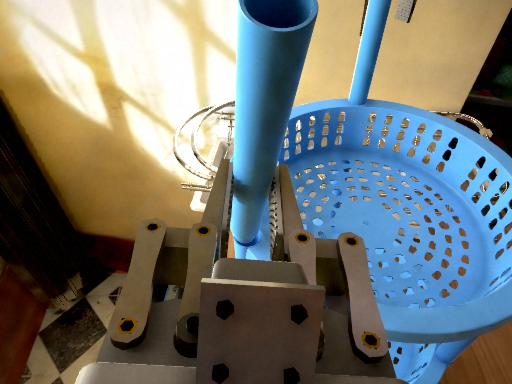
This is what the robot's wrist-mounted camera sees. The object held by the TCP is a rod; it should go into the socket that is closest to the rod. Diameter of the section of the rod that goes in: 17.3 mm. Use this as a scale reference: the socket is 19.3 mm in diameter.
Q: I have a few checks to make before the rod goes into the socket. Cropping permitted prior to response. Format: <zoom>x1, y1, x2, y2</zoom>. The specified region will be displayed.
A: <zoom>210, 170, 310, 270</zoom>
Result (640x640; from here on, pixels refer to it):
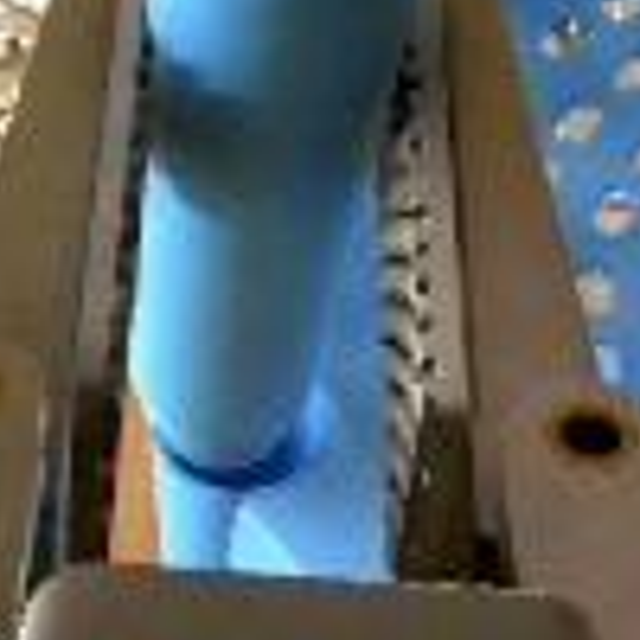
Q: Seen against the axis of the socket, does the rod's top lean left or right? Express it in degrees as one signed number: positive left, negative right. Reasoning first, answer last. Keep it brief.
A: Lower end at (222, 405)
50 mm back along its center line: (242, 270)
If it were straight, that would be at (214, 126)
The difference has a component of 24.3 px right
At about 9.2 px/mm, that's 24.3 / 9.2 = 2.6 mm
Its top leans asin(2.6 / 50) = 3° that way, so its lower end points left
So: -3
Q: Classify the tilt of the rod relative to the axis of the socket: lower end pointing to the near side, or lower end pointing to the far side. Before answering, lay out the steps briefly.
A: Lower end at (222, 405)
50 mm back along its center line: (242, 270)
If it were straight, that would be at (214, 126)
The difference has a component of 122.4 px to the near side
At about 6.74 px/mm, that's 122.4 / 6.74 = 18.2 mm
Its top leans asin(18.2 / 50) = 21° that way, so its lower end points to the far side
So: Far side
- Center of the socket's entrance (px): (241, 426)
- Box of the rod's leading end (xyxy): [154, 340, 290, 471]
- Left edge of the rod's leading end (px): (154, 406)
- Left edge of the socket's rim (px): (164, 429)
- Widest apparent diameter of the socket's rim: 152 px
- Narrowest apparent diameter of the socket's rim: 122 px
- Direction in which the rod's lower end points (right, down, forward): [-0.07, 0.39, 0.92]
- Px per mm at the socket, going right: 7.8
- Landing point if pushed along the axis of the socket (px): (223, 429)
